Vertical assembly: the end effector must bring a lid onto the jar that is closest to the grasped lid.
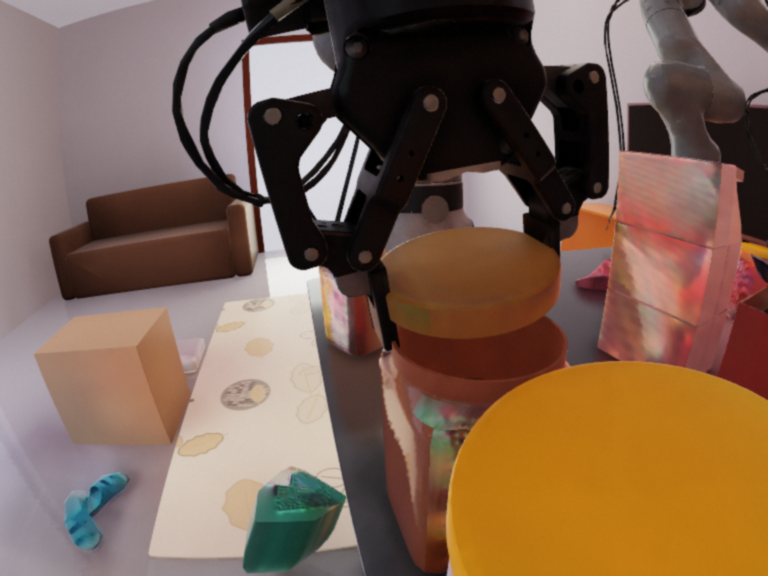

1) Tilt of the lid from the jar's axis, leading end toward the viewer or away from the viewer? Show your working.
If it were straight, the lid would be seen about 71° from end-on
It's seen about 61° from end-on
Its top leans 71 - 61 = 10° toward the viewer, so its leading end points away from the viewer
Answer: Away
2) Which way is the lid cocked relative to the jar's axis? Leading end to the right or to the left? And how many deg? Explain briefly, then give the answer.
Leading end at (468, 283)
10 mm back along its center line: (466, 262)
If it were straight, that would be at (469, 261)
The difference has a component of 2.0 px to the left
At about 2.37 px/mm, that's 2.0 / 2.37 = 0.8 mm
Its top leans asin(0.8 / 10) = 5° that way, so its leading end points to the right
Answer: 5° right
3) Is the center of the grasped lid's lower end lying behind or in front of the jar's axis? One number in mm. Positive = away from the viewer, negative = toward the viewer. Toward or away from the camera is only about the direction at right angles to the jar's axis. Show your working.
Leading end at (468, 283), jar at (480, 333)
Gap along the axis ≈ 16.8 mm
Pushed straight on, it lands at (467, 319)
Its miss has a component of 13.1 px away from the viewer
Scale that way ≈ 1.0 px/mm
Offset = 13.1 / 1.0 = 13.1 mm
Answer: 13.1
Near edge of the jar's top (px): (478, 382)
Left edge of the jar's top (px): (392, 328)
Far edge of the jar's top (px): (480, 299)
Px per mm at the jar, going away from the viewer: 1.1
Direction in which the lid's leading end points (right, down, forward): [0.16, 0.87, 0.47]
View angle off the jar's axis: 64°
